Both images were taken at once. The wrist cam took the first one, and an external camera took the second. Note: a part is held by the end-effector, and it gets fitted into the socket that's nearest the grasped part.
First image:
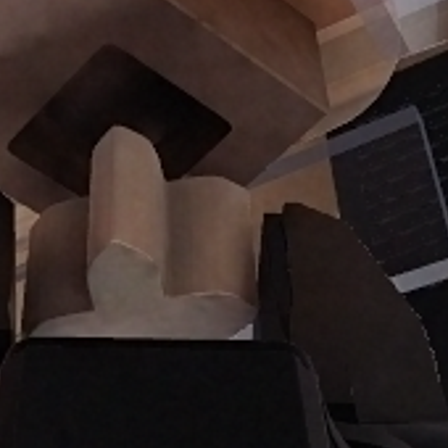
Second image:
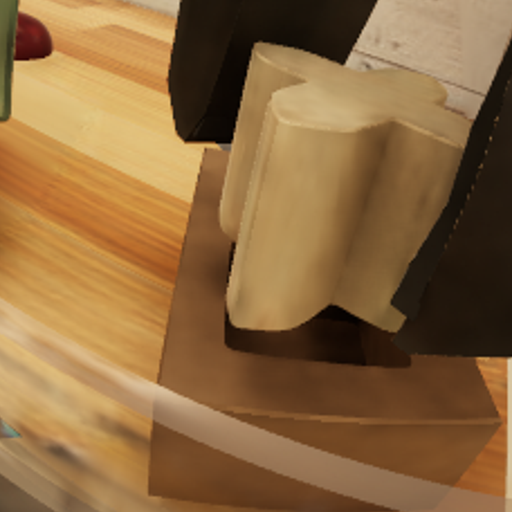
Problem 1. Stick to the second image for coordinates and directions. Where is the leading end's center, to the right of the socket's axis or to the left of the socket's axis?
Left

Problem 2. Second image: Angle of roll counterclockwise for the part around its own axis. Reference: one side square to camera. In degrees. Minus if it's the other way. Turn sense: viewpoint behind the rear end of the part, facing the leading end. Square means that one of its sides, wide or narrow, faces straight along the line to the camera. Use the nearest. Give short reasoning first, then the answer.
Across its leading end, its midline runs from [221, 259] to [407, 272]
Square to the camera, that would run from [227, 237] to [413, 295]
So it's rolled about 22° counterclockwise
Answer: 22

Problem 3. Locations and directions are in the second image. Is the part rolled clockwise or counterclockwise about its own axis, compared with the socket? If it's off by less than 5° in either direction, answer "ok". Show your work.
Across its leading end, its midline runs from [221, 259] to [407, 272]
Matched to the socket, that would run from [221, 252] to [410, 279]
So it's rolled about 7° counterclockwise
Answer: Counterclockwise

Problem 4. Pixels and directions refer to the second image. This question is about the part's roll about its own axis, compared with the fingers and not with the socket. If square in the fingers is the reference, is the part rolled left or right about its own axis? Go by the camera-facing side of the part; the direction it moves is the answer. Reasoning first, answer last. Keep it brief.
Across its leading end, its midline runs from [221, 259] to [407, 272]
Square in the fingers, that would run from [240, 295] to [382, 244]
So it's rolled about 31° left
Answer: Left

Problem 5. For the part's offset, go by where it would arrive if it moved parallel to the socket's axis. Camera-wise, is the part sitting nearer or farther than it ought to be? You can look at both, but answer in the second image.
nearer

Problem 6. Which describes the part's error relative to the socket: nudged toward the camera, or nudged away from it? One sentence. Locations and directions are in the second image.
It's nudged toward the camera.
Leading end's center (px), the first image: [138, 211]
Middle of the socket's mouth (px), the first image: [119, 137]
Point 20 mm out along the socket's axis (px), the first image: [117, 224]
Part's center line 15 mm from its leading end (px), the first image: [138, 282]
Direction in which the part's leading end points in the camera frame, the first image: [-0.02, -0.63, 0.78]
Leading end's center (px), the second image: [319, 267]
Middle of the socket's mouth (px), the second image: [314, 300]
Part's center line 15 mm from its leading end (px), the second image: [351, 167]
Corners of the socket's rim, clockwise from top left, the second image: [231, 238], [381, 262], [414, 369], [223, 349]
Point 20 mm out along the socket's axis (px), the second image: [352, 186]
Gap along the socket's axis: 10.6 mm
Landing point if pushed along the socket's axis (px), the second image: [300, 325]
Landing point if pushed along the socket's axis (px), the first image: [138, 166]

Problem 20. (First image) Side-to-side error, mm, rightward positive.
3.1 mm

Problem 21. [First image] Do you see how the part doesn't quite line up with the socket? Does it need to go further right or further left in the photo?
It needs to go further left.
